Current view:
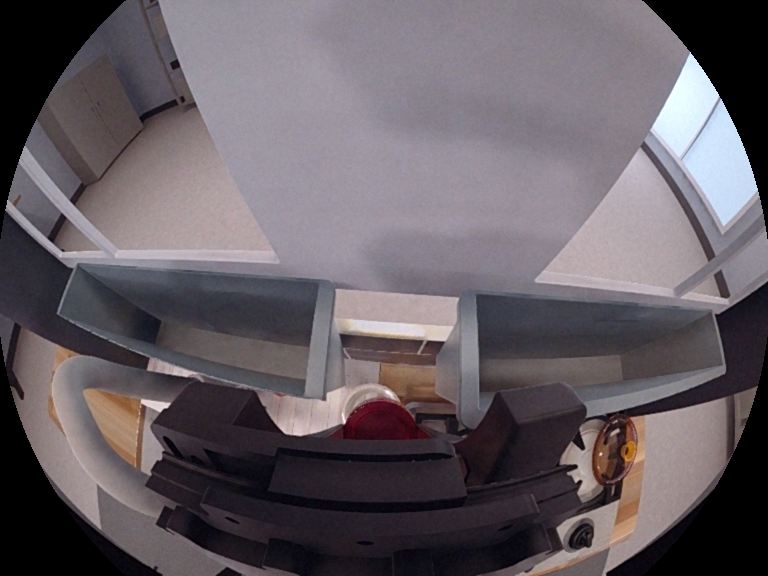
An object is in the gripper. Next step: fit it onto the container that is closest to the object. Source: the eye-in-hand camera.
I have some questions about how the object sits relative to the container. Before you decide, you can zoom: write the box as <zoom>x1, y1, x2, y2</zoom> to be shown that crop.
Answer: <zoom>310, 320, 470, 480</zoom>
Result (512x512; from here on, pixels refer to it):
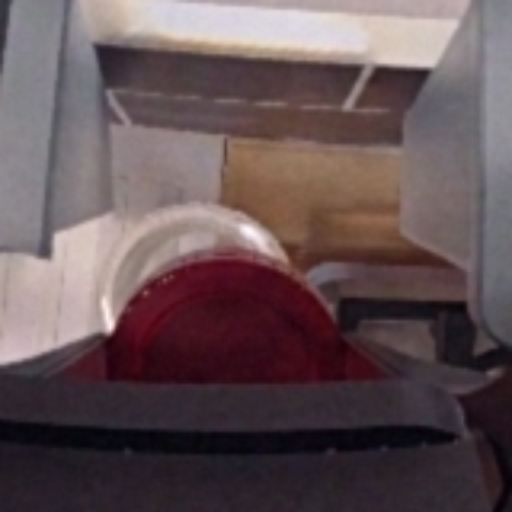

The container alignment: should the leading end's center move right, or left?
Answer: Left

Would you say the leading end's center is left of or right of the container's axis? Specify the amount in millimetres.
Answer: Right, 7.2 mm

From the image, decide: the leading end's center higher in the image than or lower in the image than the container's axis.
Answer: Lower

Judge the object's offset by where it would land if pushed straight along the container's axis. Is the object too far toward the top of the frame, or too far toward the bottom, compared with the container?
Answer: Too far toward the bottom

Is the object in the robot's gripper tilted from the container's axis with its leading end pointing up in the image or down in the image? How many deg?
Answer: Up, 10 degrees

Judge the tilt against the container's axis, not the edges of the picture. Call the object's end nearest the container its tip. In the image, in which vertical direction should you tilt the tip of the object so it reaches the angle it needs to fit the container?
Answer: Down
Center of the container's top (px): (190, 301)
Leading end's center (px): (226, 354)
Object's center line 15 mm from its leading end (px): (225, 373)
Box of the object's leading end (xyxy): [113, 246, 338, 455]
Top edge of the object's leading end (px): (226, 246)
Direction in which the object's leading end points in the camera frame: [0.00, 0.29, 0.96]
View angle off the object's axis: 14 degrees
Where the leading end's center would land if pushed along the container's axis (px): (226, 353)
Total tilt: 10 degrees
